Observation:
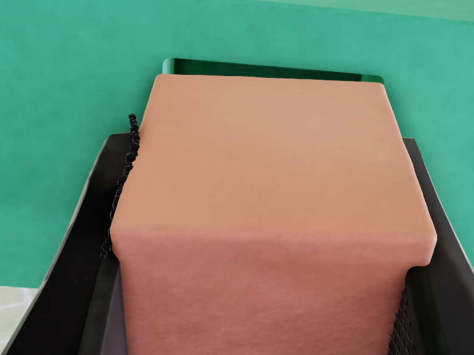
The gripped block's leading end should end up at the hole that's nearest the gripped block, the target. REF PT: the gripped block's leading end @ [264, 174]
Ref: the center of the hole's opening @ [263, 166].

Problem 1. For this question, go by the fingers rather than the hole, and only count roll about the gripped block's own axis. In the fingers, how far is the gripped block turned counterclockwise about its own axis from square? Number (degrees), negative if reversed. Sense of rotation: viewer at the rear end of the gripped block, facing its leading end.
0
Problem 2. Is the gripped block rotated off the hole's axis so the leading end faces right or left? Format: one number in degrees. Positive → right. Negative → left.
0
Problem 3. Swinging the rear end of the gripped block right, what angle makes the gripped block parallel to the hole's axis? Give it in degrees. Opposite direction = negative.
0
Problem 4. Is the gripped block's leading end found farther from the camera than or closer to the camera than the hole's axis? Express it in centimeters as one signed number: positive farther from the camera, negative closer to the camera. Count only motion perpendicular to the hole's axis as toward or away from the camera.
-0.2
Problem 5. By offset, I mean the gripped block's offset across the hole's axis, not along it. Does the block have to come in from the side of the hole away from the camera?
No
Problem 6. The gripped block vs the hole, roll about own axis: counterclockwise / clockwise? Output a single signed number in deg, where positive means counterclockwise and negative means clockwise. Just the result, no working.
3
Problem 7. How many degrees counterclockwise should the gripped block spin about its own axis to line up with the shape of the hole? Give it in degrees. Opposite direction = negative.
-3
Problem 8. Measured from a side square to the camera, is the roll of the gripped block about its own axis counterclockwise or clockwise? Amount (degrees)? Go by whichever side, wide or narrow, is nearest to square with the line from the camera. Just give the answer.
3° clockwise
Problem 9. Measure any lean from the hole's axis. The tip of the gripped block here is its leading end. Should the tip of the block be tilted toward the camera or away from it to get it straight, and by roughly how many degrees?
Away from the camera, 6°
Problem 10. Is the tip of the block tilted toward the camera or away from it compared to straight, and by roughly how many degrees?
Toward the camera, 6°
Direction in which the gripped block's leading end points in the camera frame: [0.00, -0.59, 0.81]
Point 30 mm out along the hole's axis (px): [264, 276]
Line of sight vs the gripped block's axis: 35°
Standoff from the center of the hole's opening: 0.6 cm
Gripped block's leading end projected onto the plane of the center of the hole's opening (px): [263, 156]
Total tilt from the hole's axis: 6°
